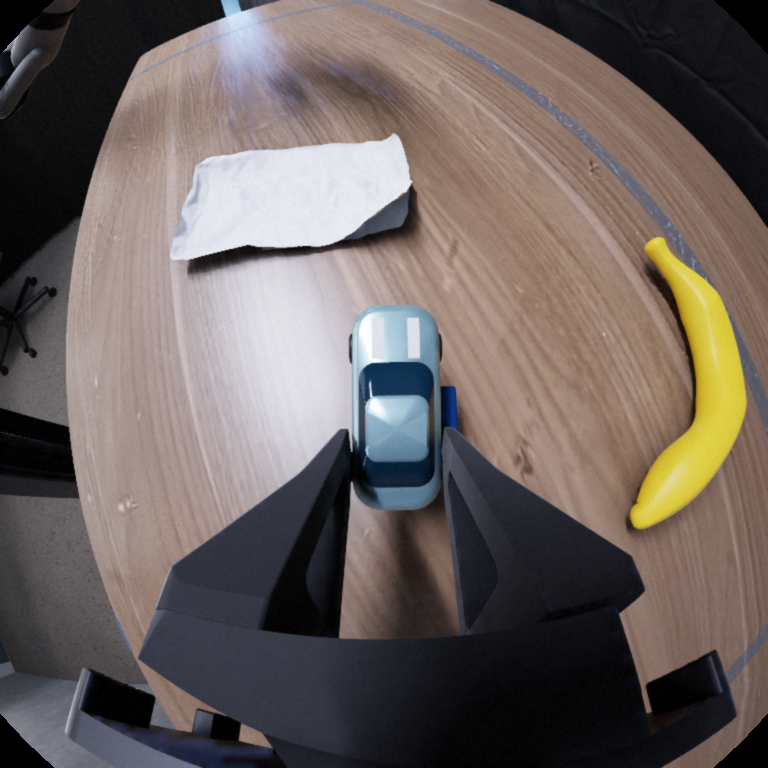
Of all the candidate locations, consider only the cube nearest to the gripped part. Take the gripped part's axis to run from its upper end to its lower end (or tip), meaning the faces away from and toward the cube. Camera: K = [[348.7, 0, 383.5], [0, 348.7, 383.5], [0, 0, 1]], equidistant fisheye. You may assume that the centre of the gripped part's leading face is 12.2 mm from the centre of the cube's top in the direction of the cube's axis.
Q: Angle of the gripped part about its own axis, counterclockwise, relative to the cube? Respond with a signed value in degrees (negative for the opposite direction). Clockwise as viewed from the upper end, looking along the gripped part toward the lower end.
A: -1
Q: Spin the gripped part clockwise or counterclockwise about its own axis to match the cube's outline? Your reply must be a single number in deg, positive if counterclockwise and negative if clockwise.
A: 1
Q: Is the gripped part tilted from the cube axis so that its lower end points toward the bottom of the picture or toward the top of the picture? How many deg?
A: up, 10 degrees
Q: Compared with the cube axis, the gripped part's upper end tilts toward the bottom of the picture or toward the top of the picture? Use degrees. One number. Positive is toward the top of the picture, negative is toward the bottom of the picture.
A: -10
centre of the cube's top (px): (426, 416)
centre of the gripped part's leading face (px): (395, 407)
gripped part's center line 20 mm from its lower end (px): (397, 406)
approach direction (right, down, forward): [0.03, 0.26, 0.96]
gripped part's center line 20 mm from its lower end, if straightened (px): (396, 394)
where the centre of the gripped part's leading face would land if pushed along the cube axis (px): (395, 413)
